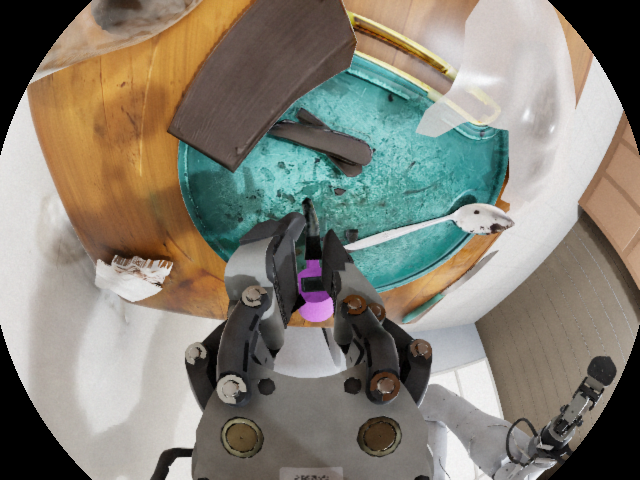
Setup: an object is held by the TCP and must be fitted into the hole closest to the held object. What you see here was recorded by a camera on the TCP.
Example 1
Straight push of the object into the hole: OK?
Not yet. Tilt the object's back end 7.1° closer to the camera, pivoting on its leading end. Twist it 2.9° counterclockwise, as seen from its back end. Then push it straight in.
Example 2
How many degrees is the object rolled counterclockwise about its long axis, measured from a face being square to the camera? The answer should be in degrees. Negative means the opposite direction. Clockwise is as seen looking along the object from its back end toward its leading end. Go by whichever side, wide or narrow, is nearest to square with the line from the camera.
-2.4
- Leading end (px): [313, 258]
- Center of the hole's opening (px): [314, 284]
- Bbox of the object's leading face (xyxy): [304, 254, 322, 261]
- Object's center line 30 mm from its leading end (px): [309, 215]
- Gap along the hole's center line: 27.7 mm
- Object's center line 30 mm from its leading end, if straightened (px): [311, 219]
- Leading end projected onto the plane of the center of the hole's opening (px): [314, 283]
